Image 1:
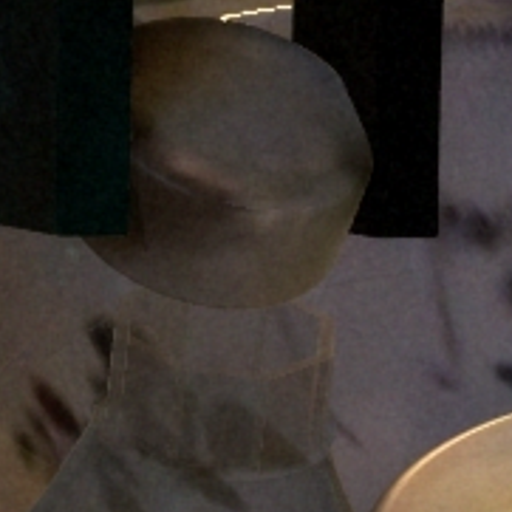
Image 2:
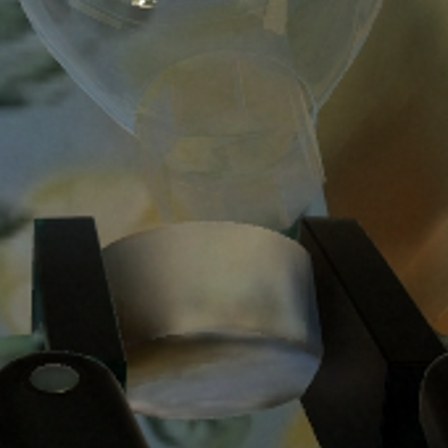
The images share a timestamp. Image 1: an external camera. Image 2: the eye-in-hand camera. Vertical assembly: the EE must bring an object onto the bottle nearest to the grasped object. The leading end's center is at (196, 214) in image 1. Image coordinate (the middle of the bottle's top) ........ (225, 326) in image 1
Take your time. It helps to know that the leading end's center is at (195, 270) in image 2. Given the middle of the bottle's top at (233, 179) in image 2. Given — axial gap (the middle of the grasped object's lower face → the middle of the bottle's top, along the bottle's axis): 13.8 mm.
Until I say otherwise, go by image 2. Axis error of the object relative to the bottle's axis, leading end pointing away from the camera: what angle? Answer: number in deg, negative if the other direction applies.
-19

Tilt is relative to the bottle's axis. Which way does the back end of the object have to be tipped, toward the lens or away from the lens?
Toward the lens

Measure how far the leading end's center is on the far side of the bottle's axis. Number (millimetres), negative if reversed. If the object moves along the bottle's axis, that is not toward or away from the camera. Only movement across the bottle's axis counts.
+1.5

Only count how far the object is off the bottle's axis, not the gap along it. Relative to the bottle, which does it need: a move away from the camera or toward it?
toward

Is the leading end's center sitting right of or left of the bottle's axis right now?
Left

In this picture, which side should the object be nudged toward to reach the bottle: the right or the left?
It should be nudged toward the right.
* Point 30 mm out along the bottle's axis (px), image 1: (258, 45)
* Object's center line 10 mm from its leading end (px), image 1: (223, 137)
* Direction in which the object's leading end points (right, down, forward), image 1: [-0.30, 0.72, 0.63]
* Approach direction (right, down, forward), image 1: [-0.13, 0.90, 0.41]
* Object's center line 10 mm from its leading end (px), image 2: (202, 348)
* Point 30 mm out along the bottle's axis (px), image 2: (258, 362)
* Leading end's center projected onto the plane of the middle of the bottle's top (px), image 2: (187, 192)
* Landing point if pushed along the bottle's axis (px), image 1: (182, 342)

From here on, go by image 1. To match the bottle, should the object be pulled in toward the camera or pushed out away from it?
Pushed out

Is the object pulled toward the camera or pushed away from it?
pulled

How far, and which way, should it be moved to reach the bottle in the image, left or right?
4.0 mm right
